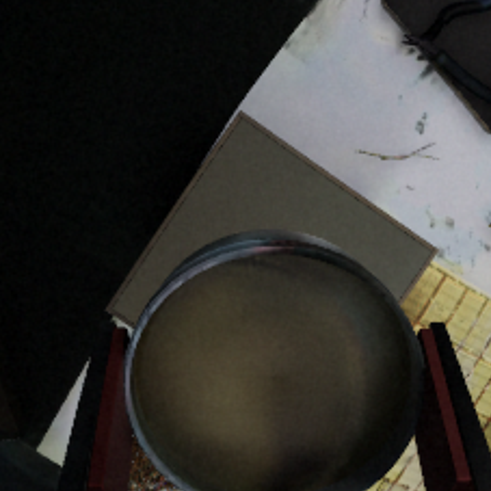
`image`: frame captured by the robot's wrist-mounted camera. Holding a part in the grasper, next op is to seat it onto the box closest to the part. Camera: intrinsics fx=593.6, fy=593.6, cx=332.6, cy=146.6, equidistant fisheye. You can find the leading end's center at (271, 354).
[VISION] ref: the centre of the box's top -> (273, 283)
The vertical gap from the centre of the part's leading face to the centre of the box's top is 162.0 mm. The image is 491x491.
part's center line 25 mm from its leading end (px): (274, 390)
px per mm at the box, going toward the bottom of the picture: 1.8
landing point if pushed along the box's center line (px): (257, 253)

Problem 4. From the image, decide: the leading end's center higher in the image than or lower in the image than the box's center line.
higher
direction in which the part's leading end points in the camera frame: [-0.13, 0.00, 0.99]
